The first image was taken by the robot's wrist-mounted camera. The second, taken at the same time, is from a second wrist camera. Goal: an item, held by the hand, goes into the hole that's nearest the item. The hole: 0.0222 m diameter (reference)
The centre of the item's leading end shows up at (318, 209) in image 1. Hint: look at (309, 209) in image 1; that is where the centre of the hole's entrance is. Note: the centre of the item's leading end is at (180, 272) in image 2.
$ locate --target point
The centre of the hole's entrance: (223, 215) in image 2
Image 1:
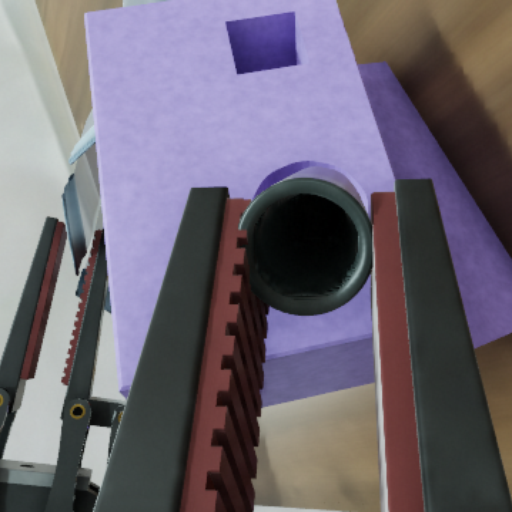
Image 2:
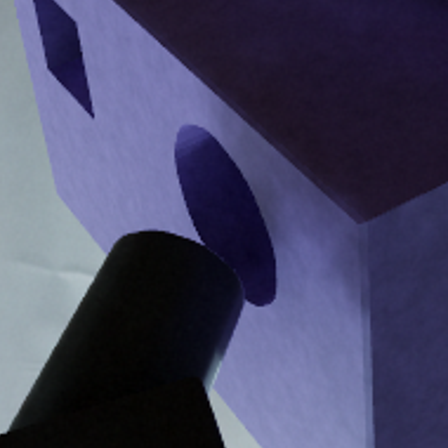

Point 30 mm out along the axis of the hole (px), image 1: (308, 104)
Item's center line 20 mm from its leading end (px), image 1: (312, 226)
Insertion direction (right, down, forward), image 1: [-0.02, 0.46, 0.89]
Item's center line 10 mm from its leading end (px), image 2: (142, 351)
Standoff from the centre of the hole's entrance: 8.4 mm
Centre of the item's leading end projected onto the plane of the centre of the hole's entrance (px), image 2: (248, 239)
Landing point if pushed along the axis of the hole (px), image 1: (318, 233)

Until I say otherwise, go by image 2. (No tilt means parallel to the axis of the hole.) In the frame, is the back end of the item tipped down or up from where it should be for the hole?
down

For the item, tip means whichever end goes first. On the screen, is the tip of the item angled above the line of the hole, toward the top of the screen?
Yes

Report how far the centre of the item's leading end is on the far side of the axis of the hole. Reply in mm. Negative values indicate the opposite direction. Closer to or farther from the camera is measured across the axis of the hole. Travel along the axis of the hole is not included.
-4.1

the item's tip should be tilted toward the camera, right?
yes

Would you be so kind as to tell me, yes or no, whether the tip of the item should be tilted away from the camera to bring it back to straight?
No
